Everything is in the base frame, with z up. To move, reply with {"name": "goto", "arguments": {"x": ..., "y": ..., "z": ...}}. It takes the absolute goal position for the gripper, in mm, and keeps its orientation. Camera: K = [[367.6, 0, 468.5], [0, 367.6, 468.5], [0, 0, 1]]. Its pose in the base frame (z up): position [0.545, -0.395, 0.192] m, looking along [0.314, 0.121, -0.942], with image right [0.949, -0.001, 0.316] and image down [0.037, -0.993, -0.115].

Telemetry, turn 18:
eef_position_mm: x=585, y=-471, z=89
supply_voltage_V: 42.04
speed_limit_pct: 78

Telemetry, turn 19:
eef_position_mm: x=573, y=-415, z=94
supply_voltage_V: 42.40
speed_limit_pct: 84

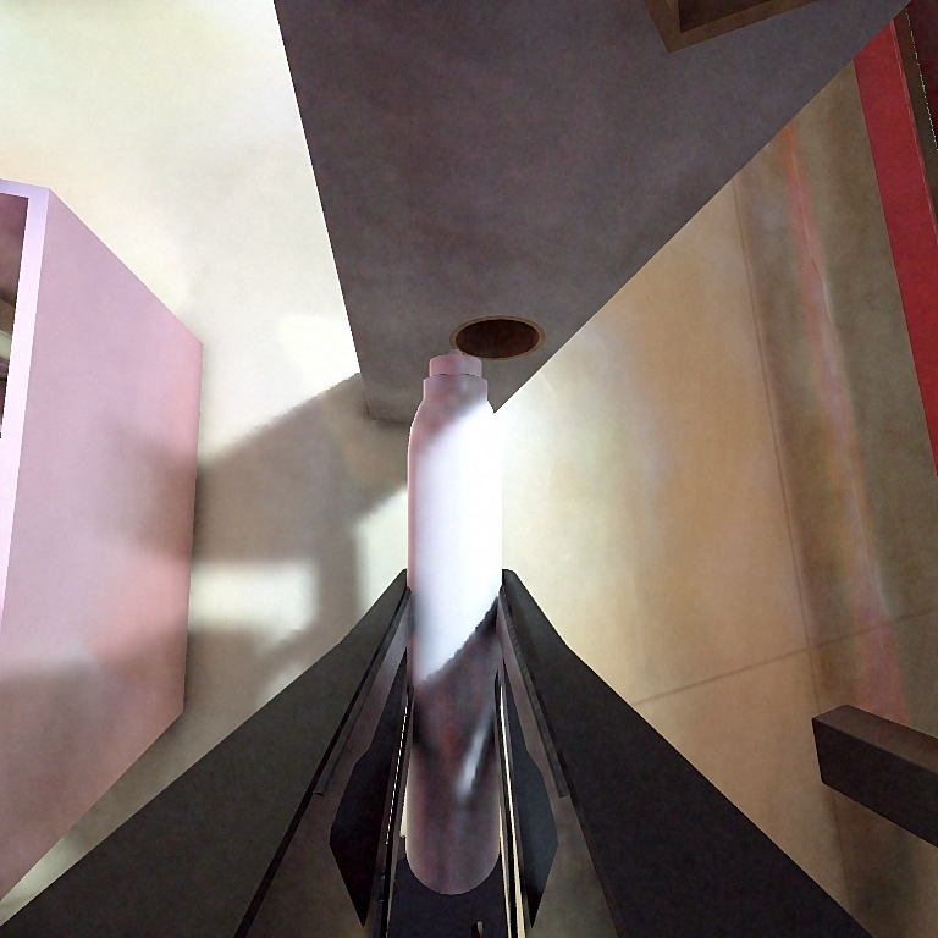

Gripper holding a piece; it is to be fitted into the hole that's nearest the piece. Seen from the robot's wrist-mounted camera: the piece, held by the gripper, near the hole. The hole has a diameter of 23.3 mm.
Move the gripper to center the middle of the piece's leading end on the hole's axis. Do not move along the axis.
{"name": "goto", "arguments": {"x": 587, "y": -415, "z": 86}}
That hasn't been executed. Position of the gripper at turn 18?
x=585, y=-471, z=89
